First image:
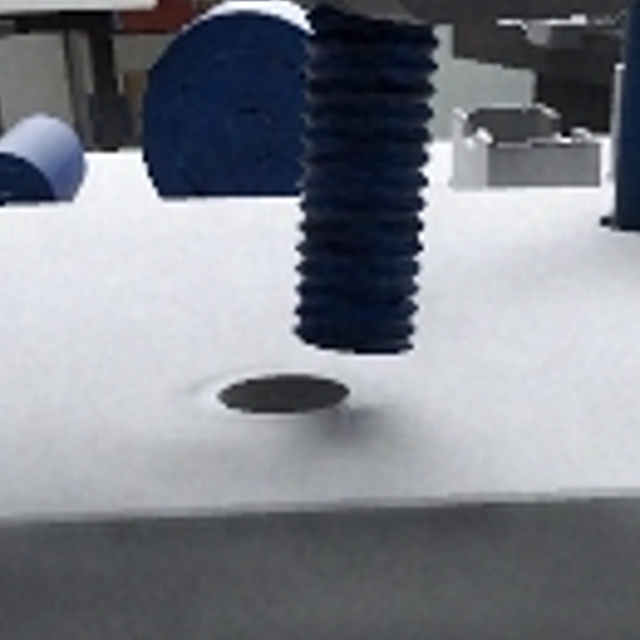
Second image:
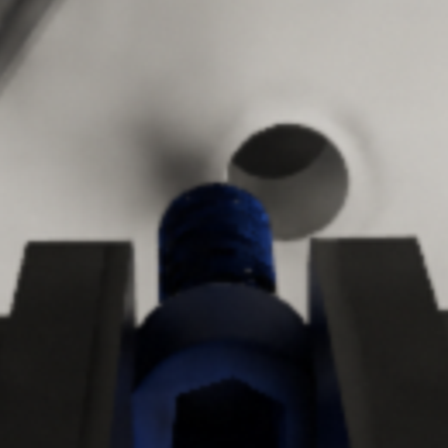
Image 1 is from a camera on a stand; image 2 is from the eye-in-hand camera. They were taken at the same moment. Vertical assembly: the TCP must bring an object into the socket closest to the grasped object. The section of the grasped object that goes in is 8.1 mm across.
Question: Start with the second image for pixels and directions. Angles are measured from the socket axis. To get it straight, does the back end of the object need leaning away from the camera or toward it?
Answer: Toward the camera
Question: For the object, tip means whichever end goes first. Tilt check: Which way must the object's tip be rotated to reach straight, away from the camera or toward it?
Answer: The tip must be rotated 6° away from the camera.
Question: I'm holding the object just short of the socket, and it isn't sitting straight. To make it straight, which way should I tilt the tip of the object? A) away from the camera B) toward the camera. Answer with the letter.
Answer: A
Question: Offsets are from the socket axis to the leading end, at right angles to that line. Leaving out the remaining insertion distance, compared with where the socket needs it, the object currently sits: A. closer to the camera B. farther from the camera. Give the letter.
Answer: B
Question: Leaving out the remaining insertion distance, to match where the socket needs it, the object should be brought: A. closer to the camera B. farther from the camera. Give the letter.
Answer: A
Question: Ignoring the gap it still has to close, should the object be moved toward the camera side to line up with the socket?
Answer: Yes
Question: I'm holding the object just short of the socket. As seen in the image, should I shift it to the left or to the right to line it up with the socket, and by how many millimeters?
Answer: To the right, 5.8 mm
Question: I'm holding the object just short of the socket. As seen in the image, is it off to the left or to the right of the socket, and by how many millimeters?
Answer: To the left, 5.8 mm
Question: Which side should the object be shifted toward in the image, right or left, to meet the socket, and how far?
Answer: Right, 5.8 mm
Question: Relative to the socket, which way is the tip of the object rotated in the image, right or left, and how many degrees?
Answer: Right, 2 degrees
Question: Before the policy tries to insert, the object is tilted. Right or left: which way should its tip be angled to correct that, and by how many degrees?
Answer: Left, 2 degrees
